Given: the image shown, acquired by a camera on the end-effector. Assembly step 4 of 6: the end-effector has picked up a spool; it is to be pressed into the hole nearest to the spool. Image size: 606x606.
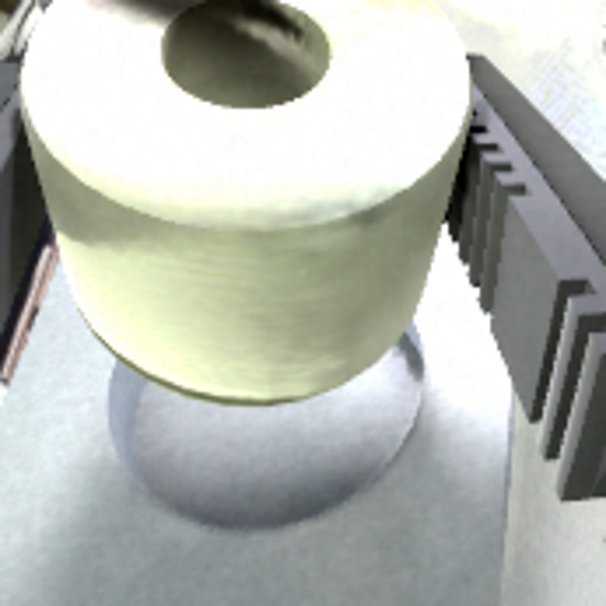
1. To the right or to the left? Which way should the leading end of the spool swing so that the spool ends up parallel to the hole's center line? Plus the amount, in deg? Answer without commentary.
right, 13 deg
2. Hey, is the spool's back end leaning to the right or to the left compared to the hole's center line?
right
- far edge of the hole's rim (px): (210, 262)
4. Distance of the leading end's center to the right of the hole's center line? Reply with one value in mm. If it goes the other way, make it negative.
5.3
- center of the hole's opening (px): (259, 375)
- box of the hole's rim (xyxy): [107, 245, 424, 530]
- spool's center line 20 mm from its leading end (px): (247, 125)
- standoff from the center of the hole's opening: 26.8 mm
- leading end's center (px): (247, 246)
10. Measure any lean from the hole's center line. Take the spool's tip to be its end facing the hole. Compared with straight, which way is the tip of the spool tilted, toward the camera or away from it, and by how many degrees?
Away from the camera, 8°
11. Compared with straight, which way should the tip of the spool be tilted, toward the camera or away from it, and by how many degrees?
Toward the camera, 8°
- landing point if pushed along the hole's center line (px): (297, 366)
